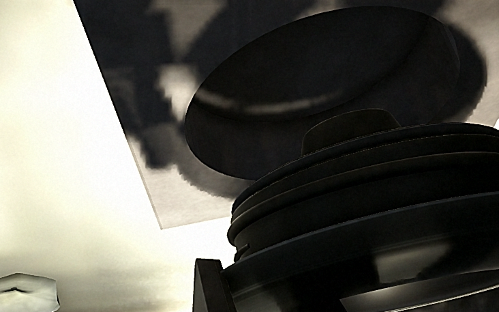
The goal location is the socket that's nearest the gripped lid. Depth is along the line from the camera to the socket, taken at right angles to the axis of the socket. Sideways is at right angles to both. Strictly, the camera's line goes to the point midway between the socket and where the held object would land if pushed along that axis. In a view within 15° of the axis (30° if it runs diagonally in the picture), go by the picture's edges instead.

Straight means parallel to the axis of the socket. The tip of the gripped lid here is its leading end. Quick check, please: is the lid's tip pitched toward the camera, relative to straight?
Yes
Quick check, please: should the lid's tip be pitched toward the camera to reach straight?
No
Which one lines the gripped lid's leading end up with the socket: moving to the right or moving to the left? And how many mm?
5.1 mm left
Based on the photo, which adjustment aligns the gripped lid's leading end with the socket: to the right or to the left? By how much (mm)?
5.1 mm left
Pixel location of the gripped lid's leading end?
[346, 128]
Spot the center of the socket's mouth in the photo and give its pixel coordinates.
[320, 109]
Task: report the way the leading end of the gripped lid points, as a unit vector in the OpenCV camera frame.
[-0.17, -0.94, 0.29]
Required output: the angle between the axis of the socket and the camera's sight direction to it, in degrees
57
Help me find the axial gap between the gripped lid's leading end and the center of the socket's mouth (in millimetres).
9.4
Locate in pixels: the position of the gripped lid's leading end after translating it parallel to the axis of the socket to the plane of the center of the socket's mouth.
[337, 101]
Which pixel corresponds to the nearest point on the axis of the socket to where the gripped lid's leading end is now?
[328, 136]
